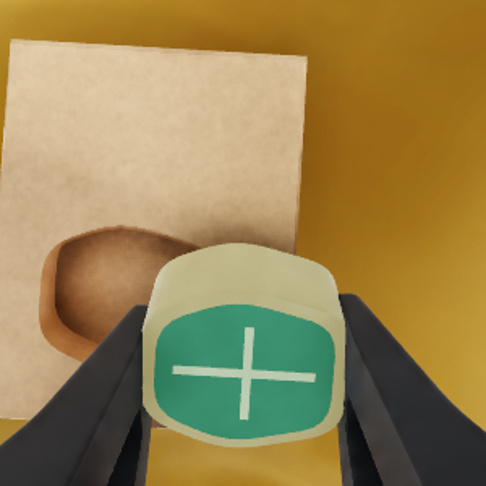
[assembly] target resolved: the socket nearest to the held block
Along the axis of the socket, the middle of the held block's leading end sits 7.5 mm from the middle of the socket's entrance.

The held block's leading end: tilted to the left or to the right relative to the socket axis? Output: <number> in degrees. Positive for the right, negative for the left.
-3

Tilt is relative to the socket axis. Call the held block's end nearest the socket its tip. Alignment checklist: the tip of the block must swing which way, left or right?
right

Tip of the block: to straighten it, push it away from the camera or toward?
Away

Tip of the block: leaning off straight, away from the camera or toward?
Toward
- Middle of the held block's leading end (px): (243,314)
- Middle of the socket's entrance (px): (126,298)
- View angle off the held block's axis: 29°
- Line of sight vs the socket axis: 19°
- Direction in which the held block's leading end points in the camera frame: [0.01, -0.15, 0.99]
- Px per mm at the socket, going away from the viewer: 5.8
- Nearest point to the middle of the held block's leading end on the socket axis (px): (119,312)
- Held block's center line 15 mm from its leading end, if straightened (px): (243,347)
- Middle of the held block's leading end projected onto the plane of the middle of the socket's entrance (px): (243,300)
